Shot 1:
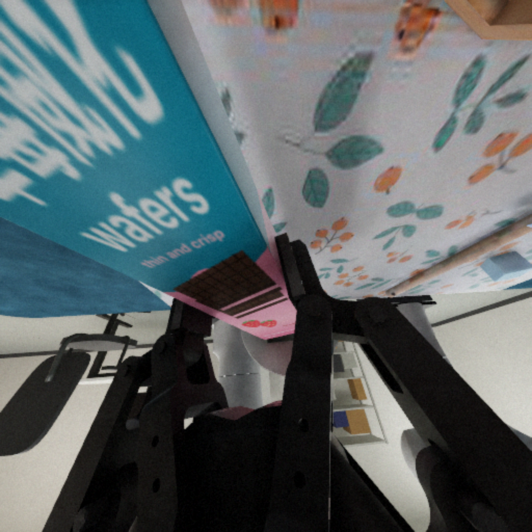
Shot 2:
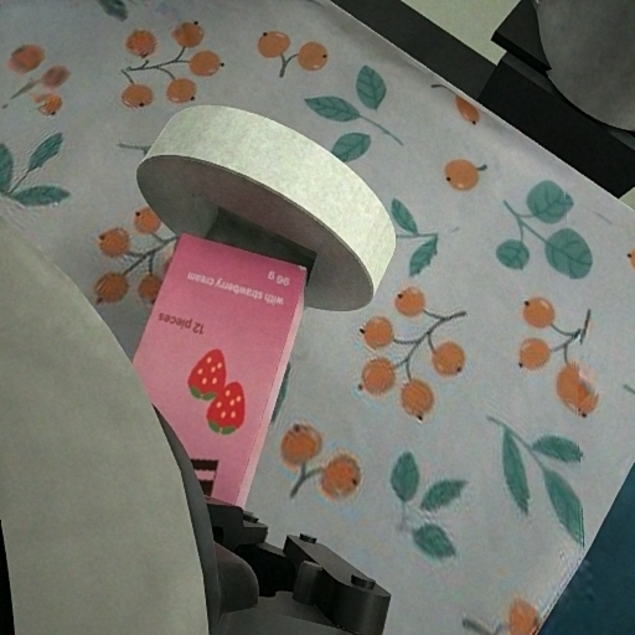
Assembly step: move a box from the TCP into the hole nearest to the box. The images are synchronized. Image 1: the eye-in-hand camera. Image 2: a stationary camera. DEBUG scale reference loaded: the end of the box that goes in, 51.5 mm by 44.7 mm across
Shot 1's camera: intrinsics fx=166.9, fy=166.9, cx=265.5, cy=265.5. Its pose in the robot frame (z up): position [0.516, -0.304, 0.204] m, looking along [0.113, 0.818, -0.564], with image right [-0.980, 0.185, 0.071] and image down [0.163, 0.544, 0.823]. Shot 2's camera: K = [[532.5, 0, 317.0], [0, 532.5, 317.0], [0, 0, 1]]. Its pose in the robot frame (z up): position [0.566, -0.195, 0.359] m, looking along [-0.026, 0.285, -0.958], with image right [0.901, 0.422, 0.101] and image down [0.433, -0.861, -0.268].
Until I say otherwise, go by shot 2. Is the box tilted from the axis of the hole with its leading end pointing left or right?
Left

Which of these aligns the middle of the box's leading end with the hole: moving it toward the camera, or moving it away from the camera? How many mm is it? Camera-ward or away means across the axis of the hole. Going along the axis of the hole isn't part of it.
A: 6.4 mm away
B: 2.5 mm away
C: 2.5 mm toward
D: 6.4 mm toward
C

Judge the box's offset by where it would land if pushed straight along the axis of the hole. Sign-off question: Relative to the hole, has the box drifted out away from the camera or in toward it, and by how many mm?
Out away from the camera, 2.5 mm

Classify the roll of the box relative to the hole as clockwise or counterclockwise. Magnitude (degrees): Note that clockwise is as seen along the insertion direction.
Counterclockwise, 5°

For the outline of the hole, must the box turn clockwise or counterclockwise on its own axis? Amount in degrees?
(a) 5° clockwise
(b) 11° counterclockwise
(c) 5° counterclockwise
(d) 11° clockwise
a

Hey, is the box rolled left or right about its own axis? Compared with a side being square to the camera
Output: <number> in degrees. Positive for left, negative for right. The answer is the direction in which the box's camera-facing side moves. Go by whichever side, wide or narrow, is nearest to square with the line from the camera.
12

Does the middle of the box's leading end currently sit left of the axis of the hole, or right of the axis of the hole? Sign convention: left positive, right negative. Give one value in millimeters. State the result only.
-2.8
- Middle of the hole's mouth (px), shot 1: (287, 318)
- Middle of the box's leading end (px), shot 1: (284, 313)
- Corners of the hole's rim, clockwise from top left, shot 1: (262, 301), (307, 295), (316, 338), (264, 343)
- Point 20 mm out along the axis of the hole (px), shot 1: (285, 312)
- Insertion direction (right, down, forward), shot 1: [0.19, 0.54, 0.82]
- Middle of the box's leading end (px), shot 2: (249, 269)
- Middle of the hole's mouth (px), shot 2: (254, 246)
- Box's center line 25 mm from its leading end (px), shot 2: (230, 323)
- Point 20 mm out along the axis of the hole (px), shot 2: (232, 286)
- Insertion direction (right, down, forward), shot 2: [0.42, -0.86, 0.29]
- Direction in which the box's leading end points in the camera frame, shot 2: [0.27, -0.92, 0.29]
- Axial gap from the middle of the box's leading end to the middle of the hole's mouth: 9.3 mm
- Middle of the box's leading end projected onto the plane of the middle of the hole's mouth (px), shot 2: (258, 251)
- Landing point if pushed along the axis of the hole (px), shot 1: (285, 315)

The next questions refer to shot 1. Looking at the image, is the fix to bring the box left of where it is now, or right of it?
The fix is to bring it right.

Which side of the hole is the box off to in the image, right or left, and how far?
Left, 1.8 mm
